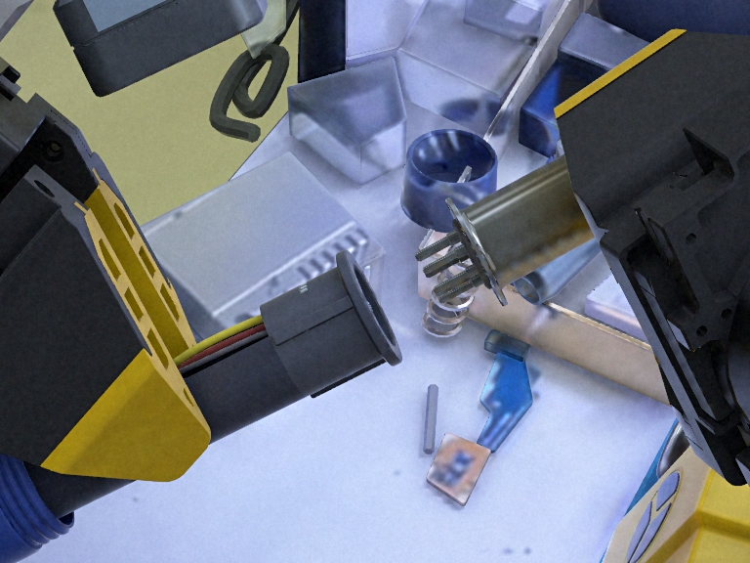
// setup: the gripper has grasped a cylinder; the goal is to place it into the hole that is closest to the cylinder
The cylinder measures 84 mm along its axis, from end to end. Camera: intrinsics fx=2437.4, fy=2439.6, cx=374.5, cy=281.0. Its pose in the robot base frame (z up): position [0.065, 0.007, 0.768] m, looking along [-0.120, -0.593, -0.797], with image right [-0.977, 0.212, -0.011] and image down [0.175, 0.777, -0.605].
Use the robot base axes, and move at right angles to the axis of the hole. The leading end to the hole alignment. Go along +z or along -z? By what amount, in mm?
0.0 mm
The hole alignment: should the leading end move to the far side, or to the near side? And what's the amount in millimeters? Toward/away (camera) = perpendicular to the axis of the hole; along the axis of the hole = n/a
Hard to tell from this view: somewhere between 4.0 mm to the near side and 7.0 mm to the far side. A closer look or another angle would help.
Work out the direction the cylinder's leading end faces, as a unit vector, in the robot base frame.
[0.94, 0.17, -0.29]
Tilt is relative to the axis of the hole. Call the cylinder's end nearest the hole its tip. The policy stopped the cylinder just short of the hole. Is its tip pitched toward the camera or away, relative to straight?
Its tip is pitched toward the camera.
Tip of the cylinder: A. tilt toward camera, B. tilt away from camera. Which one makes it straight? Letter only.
B
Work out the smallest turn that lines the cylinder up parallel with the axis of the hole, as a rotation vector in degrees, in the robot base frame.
[-2, 2, -4]
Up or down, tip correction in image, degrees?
Up 2°
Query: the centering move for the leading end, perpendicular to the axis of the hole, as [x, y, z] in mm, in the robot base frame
[0.0, 0.0, 0.0]
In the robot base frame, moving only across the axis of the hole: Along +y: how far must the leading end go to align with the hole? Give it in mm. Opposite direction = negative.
0.0
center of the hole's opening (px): (374, 305)
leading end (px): (427, 278)
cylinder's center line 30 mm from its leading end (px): (538, 217)
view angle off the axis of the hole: 85°
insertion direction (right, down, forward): [-0.89, 0.45, 0.09]
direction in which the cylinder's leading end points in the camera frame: [-0.88, 0.48, 0.02]
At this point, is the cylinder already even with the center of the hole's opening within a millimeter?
no
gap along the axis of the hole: 14.1 mm
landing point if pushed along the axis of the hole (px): (374, 305)
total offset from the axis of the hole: 0.0 mm
